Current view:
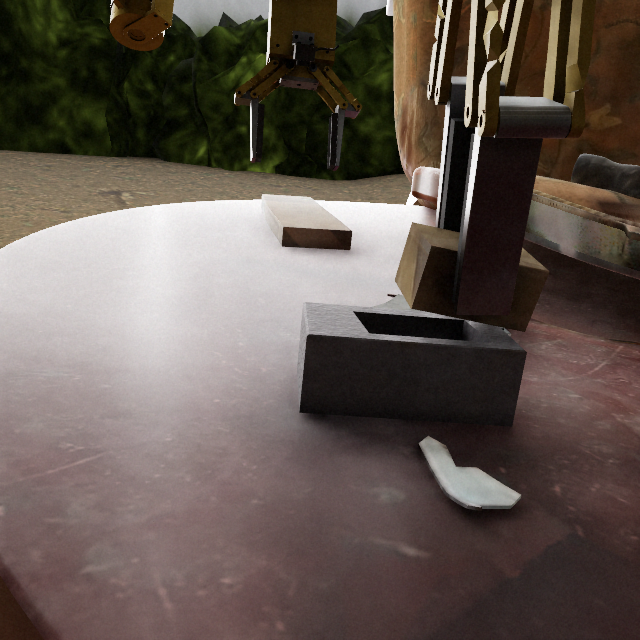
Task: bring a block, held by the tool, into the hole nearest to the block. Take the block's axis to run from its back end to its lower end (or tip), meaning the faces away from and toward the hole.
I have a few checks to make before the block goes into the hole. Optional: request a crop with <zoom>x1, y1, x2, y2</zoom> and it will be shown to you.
<zoom>270, 120, 640, 490</zoom>
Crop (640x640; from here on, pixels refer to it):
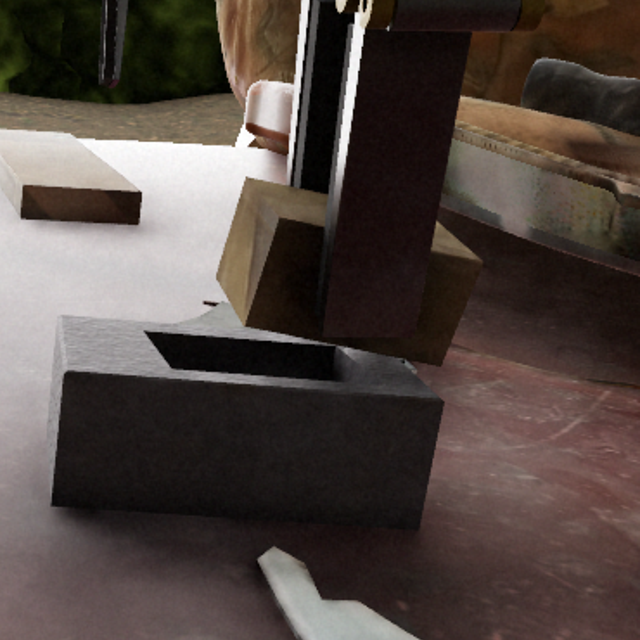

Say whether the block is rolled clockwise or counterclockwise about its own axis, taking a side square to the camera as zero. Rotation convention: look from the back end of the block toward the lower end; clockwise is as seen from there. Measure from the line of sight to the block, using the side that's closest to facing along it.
Counterclockwise

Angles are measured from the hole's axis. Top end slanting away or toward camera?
toward

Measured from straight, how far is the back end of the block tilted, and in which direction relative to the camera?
7.0°, toward the camera

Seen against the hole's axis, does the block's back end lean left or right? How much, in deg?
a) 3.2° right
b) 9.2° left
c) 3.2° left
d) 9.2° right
d

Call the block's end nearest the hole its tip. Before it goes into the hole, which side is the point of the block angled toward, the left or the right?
It's angled toward the left.

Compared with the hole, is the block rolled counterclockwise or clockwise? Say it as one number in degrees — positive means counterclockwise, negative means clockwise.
-0.6

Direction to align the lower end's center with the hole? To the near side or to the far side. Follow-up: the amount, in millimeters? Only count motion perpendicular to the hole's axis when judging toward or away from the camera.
Near side, 12 mm

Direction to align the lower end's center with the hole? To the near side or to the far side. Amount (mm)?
Near side, 12 mm

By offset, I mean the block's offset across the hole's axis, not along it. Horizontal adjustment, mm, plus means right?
-14 mm

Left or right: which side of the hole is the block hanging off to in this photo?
right

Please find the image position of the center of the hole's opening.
(258, 356)

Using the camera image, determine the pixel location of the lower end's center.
(323, 320)

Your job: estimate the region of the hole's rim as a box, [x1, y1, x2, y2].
[142, 330, 386, 385]

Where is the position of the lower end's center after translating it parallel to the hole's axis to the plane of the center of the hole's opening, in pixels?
(318, 353)

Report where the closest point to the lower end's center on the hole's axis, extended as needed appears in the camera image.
(263, 323)
